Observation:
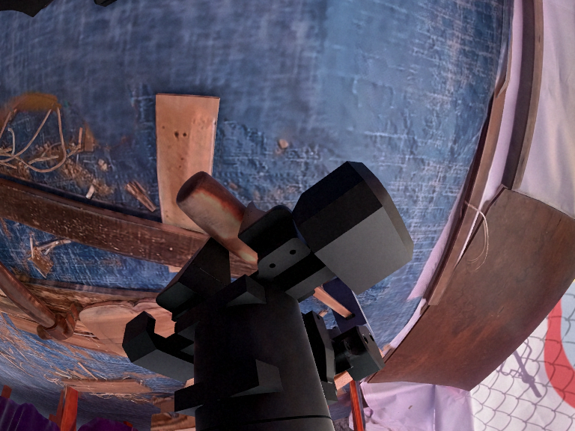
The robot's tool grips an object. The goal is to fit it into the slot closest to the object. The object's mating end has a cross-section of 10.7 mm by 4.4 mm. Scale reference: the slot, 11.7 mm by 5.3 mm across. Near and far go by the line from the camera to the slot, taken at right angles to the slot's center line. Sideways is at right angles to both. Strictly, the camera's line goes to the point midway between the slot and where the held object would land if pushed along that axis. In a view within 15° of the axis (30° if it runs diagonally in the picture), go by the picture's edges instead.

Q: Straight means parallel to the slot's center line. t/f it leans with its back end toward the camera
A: true
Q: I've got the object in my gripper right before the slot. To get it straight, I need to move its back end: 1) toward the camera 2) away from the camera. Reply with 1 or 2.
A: 2
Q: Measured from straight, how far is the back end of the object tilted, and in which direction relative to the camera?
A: 2.2°, toward the camera
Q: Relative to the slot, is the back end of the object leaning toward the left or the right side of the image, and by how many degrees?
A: Toward the left side, 9.1 degrees
